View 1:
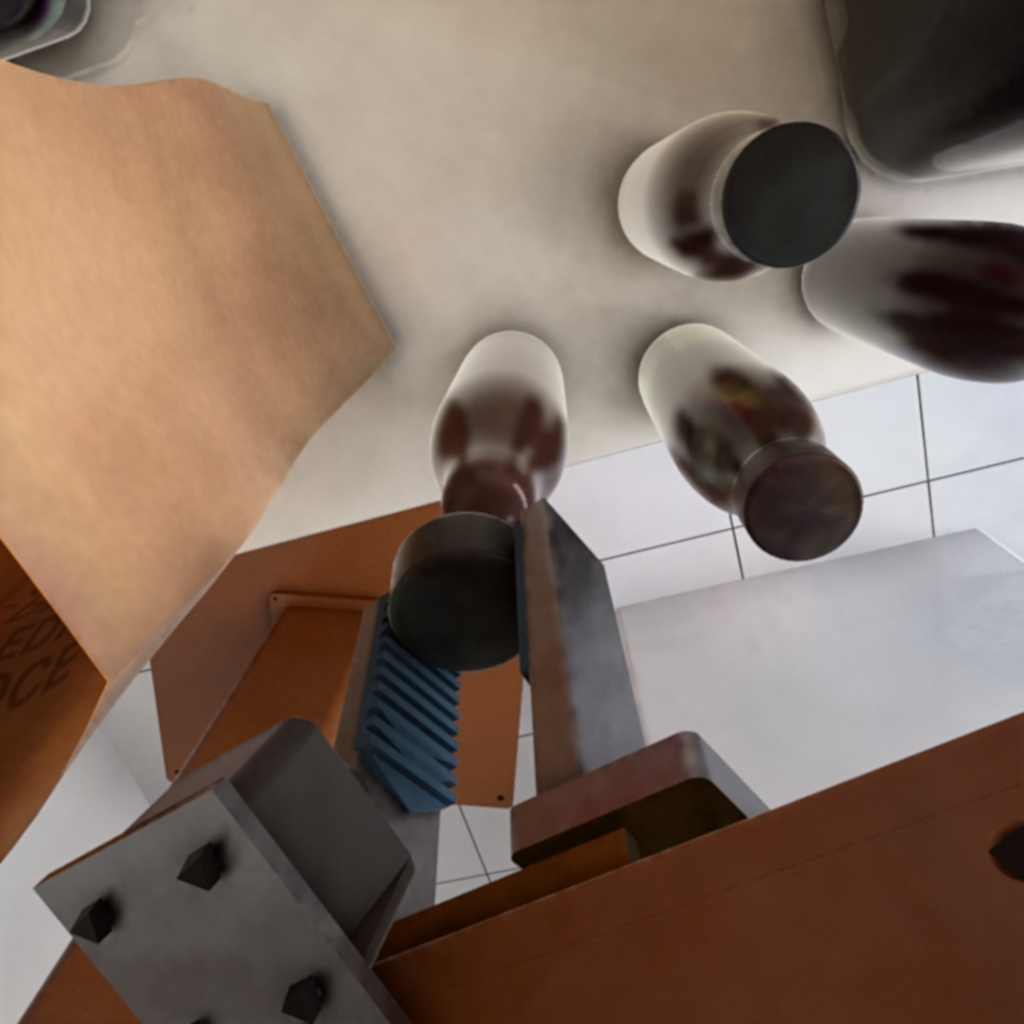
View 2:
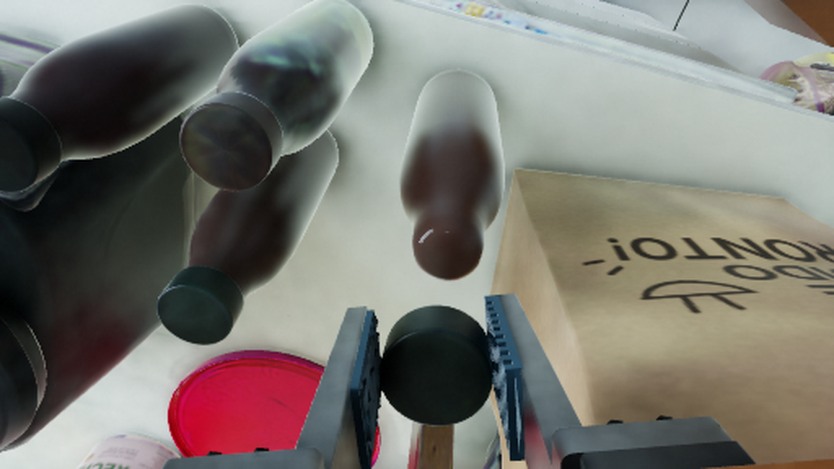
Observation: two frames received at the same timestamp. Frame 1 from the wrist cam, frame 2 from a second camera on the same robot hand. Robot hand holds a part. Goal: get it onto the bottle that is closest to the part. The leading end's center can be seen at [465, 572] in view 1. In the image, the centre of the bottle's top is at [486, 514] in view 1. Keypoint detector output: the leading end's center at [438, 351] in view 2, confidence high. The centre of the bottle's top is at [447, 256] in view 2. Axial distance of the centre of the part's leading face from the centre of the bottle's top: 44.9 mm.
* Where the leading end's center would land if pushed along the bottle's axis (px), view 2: [443, 266]
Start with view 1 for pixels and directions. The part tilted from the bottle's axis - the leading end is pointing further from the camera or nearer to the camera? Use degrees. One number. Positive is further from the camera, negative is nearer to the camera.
-8
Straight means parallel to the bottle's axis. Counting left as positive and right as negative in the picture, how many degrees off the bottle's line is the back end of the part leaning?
-8°
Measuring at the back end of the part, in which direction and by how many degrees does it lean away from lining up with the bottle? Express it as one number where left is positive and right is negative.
-8°
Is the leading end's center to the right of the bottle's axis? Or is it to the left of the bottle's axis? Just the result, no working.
Left
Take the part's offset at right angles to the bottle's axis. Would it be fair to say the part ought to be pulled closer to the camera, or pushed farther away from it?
pushed
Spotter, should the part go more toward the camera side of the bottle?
No
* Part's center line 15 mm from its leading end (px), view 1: [467, 616]
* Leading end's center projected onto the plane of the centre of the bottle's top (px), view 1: [482, 498]
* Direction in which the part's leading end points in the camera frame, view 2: [0.09, -0.33, 0.94]
